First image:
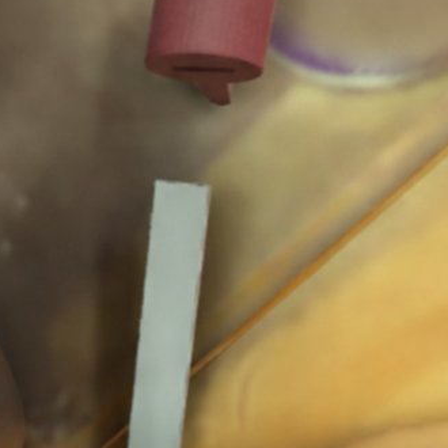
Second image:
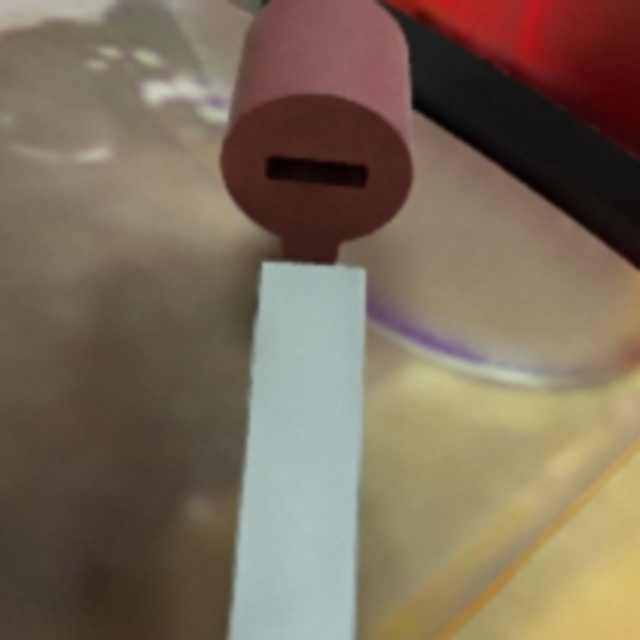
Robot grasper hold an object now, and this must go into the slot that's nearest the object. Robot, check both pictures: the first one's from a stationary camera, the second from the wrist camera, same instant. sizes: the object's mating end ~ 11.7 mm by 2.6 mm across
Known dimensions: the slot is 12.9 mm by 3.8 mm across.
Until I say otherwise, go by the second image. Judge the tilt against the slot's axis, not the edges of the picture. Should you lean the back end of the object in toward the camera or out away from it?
toward
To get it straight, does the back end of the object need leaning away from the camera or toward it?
Toward the camera
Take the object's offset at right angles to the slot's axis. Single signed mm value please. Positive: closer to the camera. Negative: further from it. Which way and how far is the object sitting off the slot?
2.2
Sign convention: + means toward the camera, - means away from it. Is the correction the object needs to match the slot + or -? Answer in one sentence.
The correction is -.
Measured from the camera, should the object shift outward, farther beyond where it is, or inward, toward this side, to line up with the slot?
Outward
